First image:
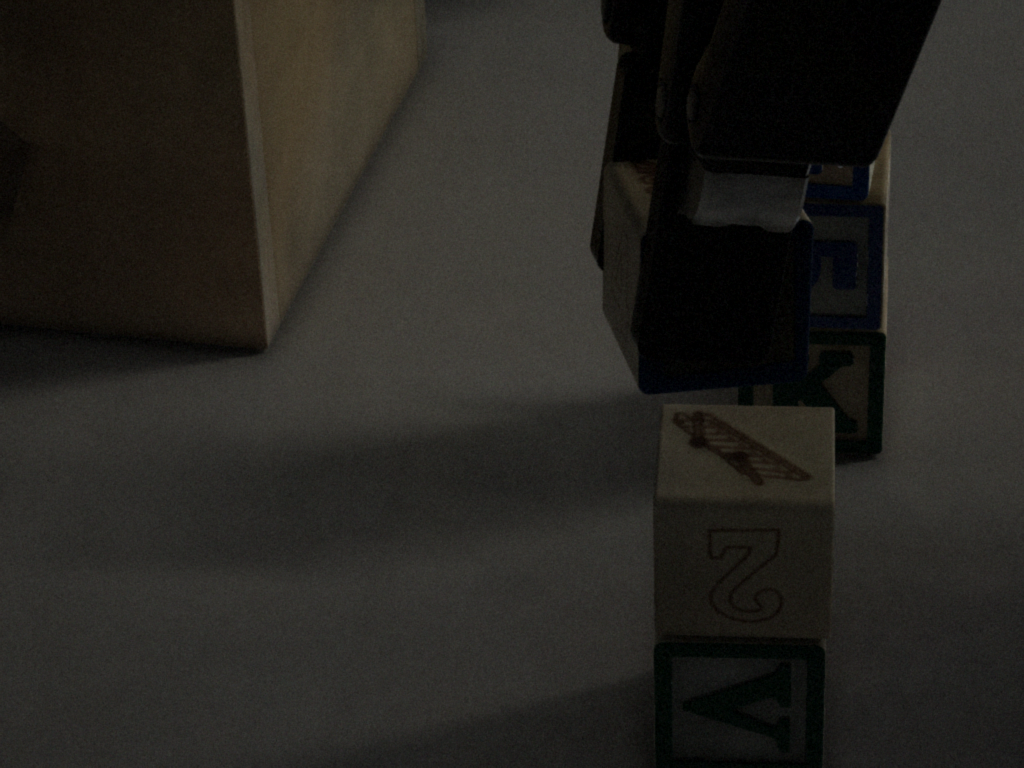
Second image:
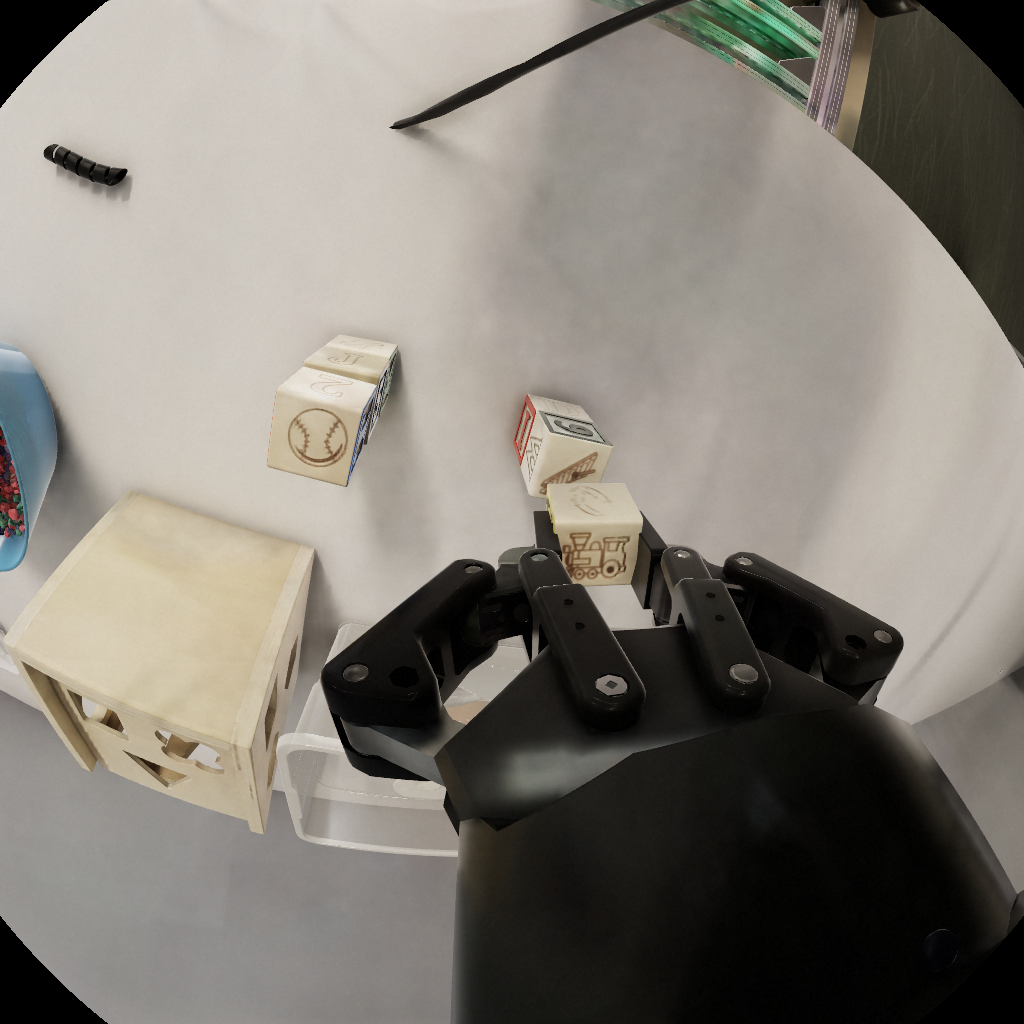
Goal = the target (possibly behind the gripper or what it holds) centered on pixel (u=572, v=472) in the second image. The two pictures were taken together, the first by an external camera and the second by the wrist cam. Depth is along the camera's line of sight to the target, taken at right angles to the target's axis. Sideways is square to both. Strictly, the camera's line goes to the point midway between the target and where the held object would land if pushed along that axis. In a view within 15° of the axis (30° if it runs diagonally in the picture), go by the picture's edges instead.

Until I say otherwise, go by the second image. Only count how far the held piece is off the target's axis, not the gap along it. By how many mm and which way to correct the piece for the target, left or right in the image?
3 mm right
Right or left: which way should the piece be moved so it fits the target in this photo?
right
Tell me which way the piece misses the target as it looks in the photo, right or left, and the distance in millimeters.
Left, 3 millimeters
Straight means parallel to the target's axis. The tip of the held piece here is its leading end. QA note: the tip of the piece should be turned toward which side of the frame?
Left
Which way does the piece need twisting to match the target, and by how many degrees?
Clockwise, 15.2°
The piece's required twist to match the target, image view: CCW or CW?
CW
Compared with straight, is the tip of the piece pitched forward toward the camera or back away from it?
The tip is pitched back away from the camera.
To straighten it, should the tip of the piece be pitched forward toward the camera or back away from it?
The tip should be pitched forward toward the camera.
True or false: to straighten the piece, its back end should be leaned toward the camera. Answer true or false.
false
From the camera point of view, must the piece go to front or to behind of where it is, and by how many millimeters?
To front, 7 mm
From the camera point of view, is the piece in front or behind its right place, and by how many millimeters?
Behind, 7 mm
